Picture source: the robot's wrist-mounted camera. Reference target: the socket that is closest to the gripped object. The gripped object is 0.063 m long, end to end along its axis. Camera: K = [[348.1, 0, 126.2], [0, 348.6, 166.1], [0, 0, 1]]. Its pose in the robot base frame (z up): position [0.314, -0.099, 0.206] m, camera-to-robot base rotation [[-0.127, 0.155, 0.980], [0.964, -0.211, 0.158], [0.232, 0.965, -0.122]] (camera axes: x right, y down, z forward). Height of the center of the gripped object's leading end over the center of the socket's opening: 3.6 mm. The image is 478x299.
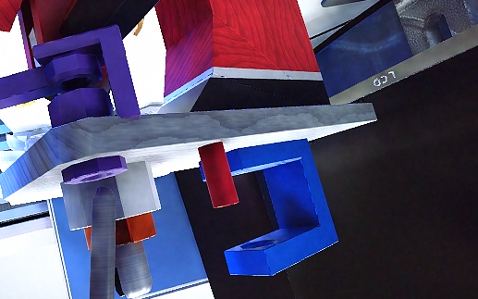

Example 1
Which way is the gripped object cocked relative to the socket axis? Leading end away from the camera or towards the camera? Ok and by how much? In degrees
3° away
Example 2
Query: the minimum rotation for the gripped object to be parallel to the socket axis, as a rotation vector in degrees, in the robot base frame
[-14, 2, 0]
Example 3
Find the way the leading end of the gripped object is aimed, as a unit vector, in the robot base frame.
[0.04, 0.25, -0.97]
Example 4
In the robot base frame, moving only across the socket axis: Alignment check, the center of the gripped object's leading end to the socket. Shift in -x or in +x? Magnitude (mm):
Hard to tell from this view: somewhere between 2.0 mm -x and 8.0 mm +x. I'd look again from closer, or from another side.
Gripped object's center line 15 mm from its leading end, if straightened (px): (115,237)
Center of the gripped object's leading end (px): (104,187)
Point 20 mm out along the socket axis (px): (111,243)
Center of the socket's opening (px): (96,177)
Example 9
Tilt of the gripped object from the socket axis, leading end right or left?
Right
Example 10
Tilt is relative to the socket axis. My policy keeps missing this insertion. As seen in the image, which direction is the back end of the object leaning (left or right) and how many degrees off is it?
Left, 14 degrees
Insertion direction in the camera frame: [-0.23, -0.97, 0.12]
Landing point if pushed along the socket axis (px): (101,175)
